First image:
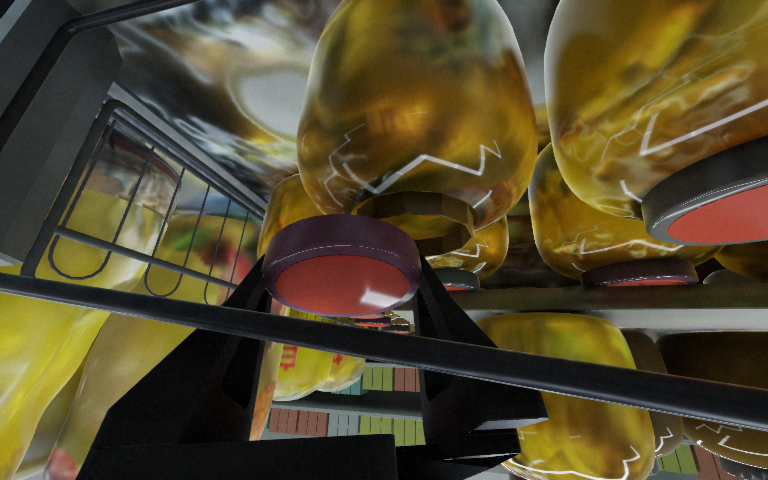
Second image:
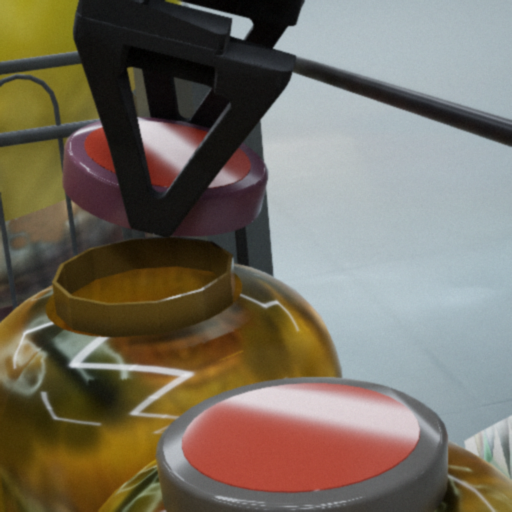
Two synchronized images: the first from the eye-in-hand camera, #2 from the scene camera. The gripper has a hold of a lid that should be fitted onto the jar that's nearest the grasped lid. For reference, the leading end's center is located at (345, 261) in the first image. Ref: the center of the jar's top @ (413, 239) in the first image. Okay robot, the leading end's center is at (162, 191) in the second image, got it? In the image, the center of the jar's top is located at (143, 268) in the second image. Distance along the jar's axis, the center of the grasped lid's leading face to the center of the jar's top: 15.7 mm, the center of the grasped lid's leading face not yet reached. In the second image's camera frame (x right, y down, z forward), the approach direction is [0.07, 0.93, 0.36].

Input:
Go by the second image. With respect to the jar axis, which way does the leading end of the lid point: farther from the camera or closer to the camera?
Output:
farther
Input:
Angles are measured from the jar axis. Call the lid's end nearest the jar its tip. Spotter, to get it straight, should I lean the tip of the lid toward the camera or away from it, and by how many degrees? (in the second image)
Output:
Toward the camera, 6.2°
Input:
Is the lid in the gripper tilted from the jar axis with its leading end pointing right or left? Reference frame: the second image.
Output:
left
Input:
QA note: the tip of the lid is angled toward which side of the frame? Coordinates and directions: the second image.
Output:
Left
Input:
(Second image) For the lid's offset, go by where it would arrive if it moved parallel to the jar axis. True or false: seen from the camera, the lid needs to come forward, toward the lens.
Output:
True
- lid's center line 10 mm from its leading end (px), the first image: (344, 280)
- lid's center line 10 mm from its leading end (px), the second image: (166, 166)
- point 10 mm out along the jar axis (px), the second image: (140, 241)
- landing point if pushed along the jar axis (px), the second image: (166, 232)
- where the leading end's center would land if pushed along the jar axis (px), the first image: (347, 232)
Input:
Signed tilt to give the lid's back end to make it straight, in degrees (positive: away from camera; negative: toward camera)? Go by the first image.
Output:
+13.7°
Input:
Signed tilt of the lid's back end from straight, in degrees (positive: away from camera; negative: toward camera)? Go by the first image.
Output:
-13.7°
